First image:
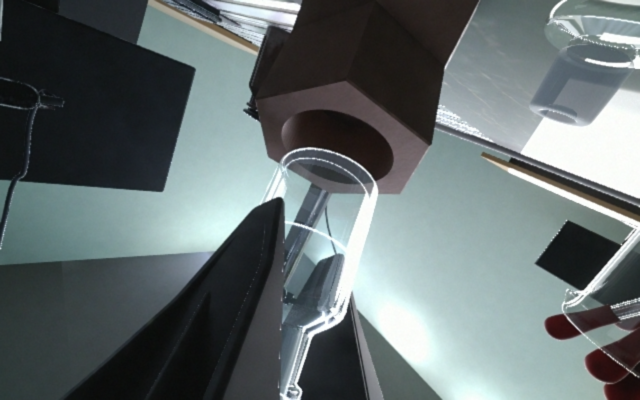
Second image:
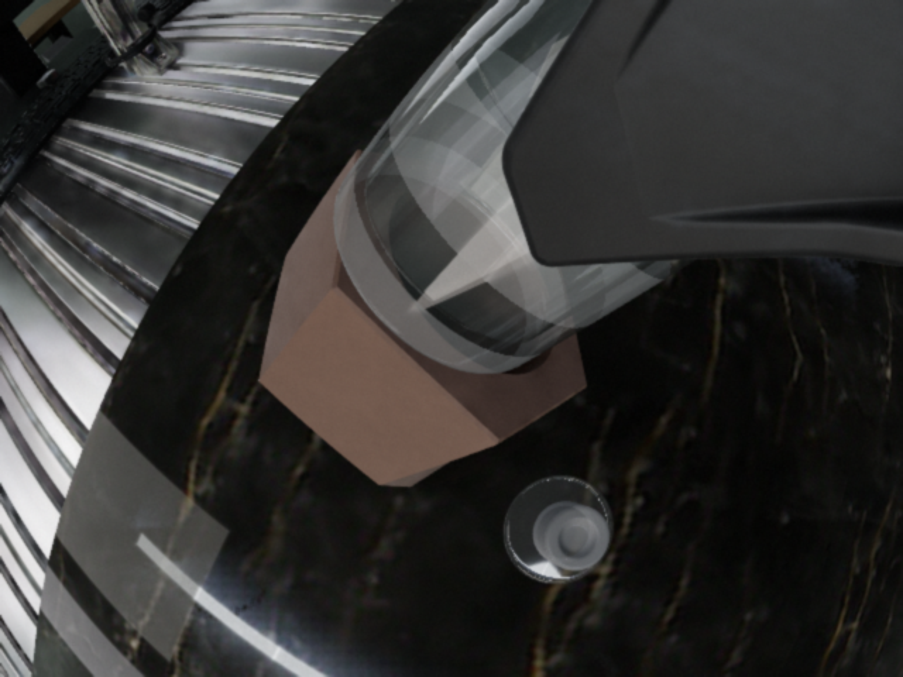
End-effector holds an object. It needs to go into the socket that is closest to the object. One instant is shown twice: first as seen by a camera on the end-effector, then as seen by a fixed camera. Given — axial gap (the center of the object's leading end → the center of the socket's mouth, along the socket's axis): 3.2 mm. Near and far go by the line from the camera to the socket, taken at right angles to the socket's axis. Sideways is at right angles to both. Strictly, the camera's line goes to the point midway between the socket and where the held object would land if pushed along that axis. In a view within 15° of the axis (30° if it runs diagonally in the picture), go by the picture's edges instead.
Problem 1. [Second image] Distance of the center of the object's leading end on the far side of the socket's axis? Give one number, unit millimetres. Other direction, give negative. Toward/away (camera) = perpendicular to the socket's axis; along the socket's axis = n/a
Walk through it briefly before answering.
The second image: leading end at [441, 263], socket at [482, 271]
The first image: leading end at [329, 177], socket at [335, 152]
Let g be the gap along the axis, d the offset away from the second image's camera, and s the offset downward in the second image
s ≈ -6.2 mm
In the second image it looks -4.7 mm out along the axis: 0.85 g + 0.53 d + 0.02 s = -4.7
In the first image it looks 11.1 mm out along the axis: 0.82 g - 0.5 d - 0.27 s = 11.1
Solving: g = 3.2 mm, d = -13.7 mm
Answer: -13.7
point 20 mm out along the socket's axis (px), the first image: [320, 195]
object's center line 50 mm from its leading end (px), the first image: [287, 290]
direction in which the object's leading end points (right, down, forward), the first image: [0.31, -0.85, 0.42]
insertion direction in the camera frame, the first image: [0.29, -0.86, 0.42]
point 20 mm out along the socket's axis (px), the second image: [556, 215]
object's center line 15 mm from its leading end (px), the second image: [499, 210]
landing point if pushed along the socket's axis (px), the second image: [430, 272]
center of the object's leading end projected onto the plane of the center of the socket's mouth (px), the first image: [331, 171]

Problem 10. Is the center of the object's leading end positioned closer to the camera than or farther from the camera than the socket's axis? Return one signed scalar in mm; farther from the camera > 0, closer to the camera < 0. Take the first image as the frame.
14.9

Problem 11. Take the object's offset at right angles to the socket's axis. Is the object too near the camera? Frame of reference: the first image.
No
